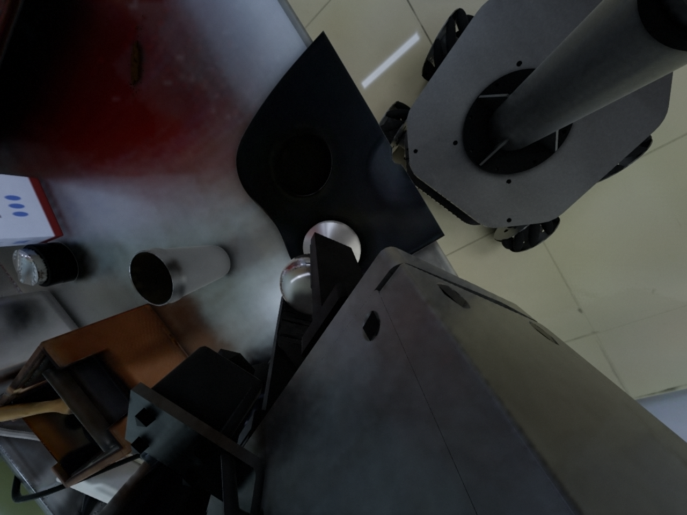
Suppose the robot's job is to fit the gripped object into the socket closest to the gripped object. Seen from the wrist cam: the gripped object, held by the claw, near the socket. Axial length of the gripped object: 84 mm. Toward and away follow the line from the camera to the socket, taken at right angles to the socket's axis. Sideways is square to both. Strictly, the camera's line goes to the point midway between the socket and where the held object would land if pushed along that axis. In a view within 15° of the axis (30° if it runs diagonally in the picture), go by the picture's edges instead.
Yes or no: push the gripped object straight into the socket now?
No. Swing the gripped object's rear end 11° toward the top of the picture, pivoting on its leading end. Then push it straight in.

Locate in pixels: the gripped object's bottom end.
[332, 248]

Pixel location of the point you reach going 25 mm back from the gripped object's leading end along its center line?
[326, 258]

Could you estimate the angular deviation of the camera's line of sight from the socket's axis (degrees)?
19

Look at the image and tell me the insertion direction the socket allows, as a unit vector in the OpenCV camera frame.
[0.24, -0.21, 0.95]

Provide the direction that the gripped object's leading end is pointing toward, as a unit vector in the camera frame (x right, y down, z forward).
[0.14, -0.37, 0.92]

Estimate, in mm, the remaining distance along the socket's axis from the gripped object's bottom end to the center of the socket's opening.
Can't tell exactly from this far: probably 0 to 17 mm. A closer look would help.

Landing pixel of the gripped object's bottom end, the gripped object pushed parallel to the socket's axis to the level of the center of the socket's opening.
[334, 247]

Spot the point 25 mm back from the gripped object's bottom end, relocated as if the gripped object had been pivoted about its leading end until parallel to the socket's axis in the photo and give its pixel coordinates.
[324, 253]
